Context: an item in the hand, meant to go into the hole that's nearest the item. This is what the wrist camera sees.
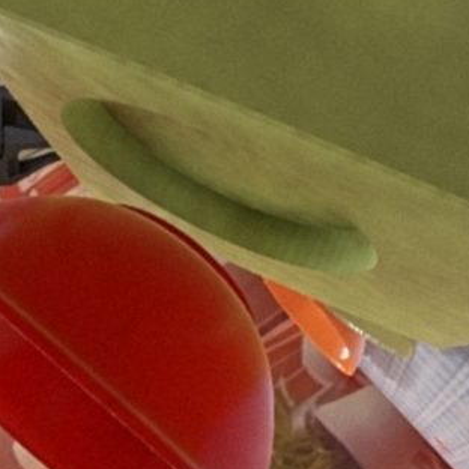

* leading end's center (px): x=163, y=288
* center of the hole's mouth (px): x=211, y=199
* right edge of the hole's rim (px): x=363, y=272
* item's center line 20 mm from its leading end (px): x=115, y=343
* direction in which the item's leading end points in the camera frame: [0.51, -0.50, 0.70]
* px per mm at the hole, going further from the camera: 1.0
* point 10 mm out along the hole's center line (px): x=192, y=237
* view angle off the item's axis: 63°
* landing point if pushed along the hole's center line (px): x=200, y=215
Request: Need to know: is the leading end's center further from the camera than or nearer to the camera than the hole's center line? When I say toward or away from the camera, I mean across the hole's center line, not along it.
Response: further
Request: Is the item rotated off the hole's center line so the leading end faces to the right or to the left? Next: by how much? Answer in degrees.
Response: 13° right
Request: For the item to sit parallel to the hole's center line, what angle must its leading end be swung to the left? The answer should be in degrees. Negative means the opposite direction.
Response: +13
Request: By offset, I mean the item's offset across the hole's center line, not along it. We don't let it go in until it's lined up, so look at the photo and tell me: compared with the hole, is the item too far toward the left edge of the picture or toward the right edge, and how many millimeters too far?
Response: Toward the left edge, 0.7 mm
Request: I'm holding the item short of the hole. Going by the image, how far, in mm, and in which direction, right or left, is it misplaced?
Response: 0.7 mm, left
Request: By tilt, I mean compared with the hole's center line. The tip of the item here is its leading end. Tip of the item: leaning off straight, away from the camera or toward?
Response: Away
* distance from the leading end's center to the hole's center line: 2.12 cm
